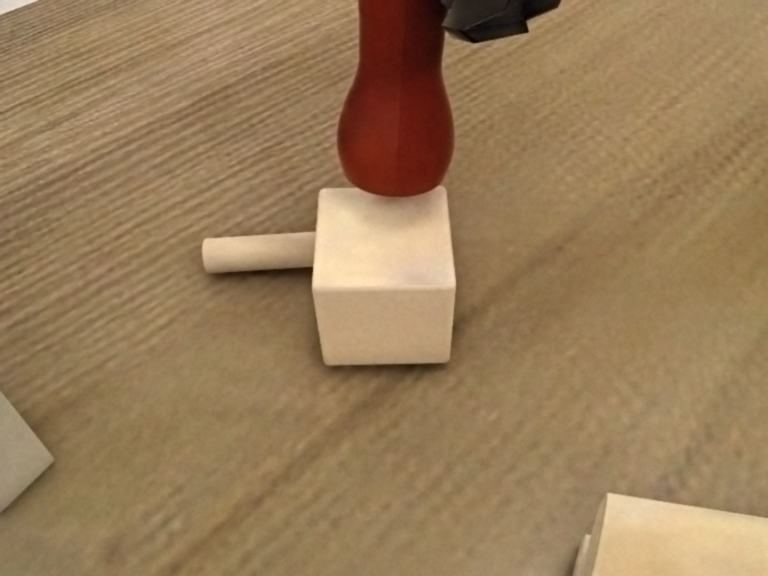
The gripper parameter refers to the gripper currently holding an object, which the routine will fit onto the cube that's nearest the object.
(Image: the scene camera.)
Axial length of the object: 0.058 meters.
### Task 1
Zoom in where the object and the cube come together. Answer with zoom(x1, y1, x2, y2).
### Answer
zoom(120, 0, 500, 380)
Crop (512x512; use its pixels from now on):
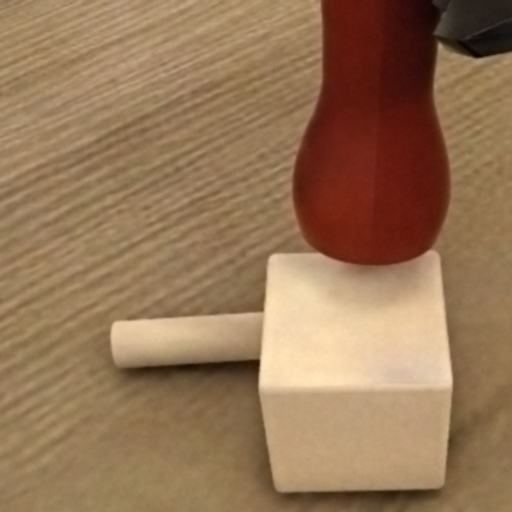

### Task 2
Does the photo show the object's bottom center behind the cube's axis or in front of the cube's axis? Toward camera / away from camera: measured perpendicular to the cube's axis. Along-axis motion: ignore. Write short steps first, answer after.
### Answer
Bottom at [369, 228], cube at [354, 310]
Gap along the axis ≈ 6.6 mm
Pushed straight on, it lands at [369, 260]
Its miss has a component of 49.8 px away from the viewer
Scale that way ≈ 4.21 px/mm
Offset = 49.8 / 4.21 = 11.8 mm
Answer: behind

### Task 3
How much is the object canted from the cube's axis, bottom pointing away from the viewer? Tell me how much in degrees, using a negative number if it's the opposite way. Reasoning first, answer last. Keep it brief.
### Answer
Bottom at [369, 228]
30 mm back along its center line: [380, 42]
If it were straight, that would be at [366, 54]
The difference has a component of 13.8 px away from the viewer
At about 3.72 px/mm, that's 13.8 / 3.72 = 3.7 mm
Its top leans asin(3.7 / 30) = 7° that way, so its bottom points toward the viewer
Answer: -7

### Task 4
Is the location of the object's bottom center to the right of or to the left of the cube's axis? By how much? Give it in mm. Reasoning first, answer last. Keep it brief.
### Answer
Bottom at [369, 228], cube at [354, 310]
Gap along the axis ≈ 6.6 mm
Pushed straight on, it lands at [369, 260]
Its miss has a component of 16.5 px to the right
Scale that way ≈ 6.22 px/mm
Offset = 16.5 / 6.22 = 2.7 mm
Answer: right, 2.7 mm

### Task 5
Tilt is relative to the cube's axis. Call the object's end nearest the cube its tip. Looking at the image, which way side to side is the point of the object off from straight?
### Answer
Left

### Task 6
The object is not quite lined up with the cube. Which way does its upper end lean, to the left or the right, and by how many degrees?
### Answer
To the right, 4°
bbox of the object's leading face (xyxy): [297, 192, 440, 268]
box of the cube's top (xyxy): [257, 245, 453, 384]
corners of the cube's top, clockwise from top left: [267, 250], [439, 245], [453, 379], [257, 384]
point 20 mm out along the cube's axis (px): [350, 207]
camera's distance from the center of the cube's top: 14.7 cm
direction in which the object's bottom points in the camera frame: [-0.04, 0.75, 0.66]
